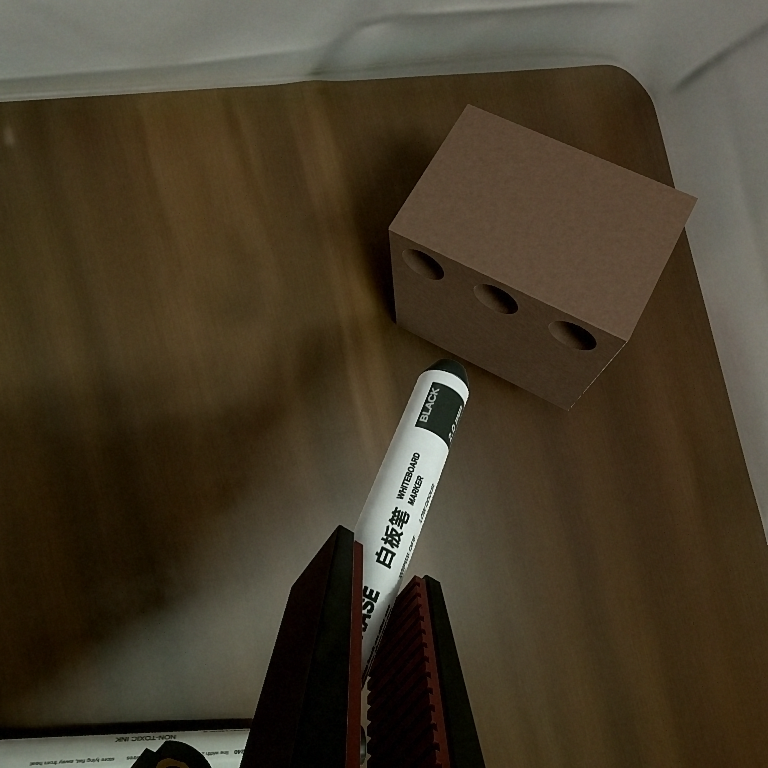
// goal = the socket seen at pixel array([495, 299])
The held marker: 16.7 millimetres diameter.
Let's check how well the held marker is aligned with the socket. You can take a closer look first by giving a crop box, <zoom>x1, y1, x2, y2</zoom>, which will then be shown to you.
<zoom>290, 160, 650, 520</zoom>
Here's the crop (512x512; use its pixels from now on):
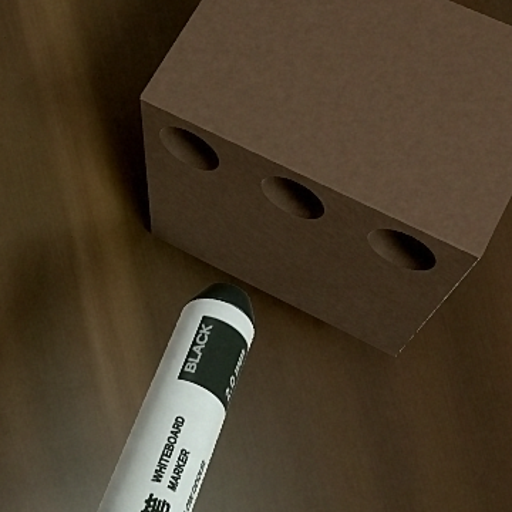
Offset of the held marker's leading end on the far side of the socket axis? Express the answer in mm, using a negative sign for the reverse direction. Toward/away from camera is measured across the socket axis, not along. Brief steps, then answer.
Leading end at [228, 296], socket at [292, 198]
Gap along the axis ≈ 35.3 mm
Pushed straight in, it lands at [298, 173]
Its miss has a component of 24.9 px to the near side
Scale that way ≈ 1.89 px/mm
Offset = 24.9 / 1.89 = 13.2 mm
Answer: -13.2
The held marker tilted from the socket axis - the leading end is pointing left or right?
Left
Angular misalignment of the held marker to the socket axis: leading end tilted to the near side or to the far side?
Far side
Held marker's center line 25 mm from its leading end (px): [193, 384]
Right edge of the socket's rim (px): [323, 214]
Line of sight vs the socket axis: 64°
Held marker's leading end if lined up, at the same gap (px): [226, 315]
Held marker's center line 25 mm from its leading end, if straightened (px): [174, 391]
